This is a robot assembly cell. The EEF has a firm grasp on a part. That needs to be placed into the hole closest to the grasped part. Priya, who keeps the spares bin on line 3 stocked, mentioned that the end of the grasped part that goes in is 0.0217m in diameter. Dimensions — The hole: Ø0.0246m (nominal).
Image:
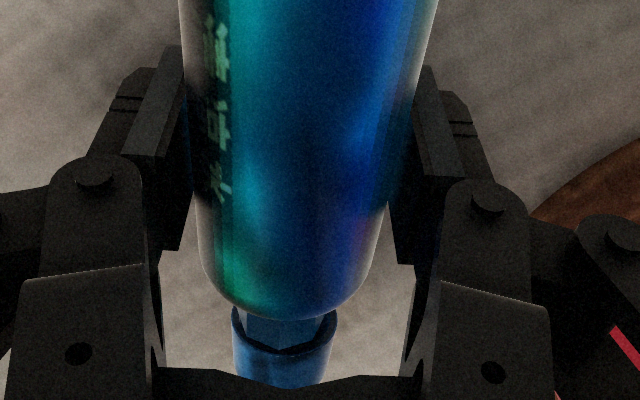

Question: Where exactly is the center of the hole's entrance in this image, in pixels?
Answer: (284, 314)
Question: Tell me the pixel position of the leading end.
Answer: (281, 310)
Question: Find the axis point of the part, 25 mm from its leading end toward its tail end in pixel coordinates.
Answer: (286, 248)
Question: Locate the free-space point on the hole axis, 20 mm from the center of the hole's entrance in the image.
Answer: (289, 256)
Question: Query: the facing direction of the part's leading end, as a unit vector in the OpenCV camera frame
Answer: [-0.10, 0.72, 0.68]
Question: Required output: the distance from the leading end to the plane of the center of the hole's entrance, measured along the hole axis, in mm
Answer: 3.4
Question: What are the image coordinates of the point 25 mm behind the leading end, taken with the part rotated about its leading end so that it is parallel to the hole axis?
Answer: (287, 235)
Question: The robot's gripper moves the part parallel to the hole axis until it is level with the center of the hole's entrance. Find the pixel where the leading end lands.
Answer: (280, 320)
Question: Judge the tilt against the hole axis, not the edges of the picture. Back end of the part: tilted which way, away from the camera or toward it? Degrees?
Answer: Toward the camera, 11°
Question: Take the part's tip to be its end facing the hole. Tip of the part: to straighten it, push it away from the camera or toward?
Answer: Toward
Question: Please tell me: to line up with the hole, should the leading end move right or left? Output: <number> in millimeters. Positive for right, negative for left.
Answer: 1.0
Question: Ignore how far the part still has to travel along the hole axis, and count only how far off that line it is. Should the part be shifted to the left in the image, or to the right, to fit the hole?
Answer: It should be shifted to the right.
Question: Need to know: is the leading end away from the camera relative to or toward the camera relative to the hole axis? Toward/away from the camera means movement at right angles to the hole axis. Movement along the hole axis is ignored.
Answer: toward
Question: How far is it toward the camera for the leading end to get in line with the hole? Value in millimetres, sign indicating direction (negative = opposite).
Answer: -2.3
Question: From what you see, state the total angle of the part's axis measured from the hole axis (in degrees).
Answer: 11
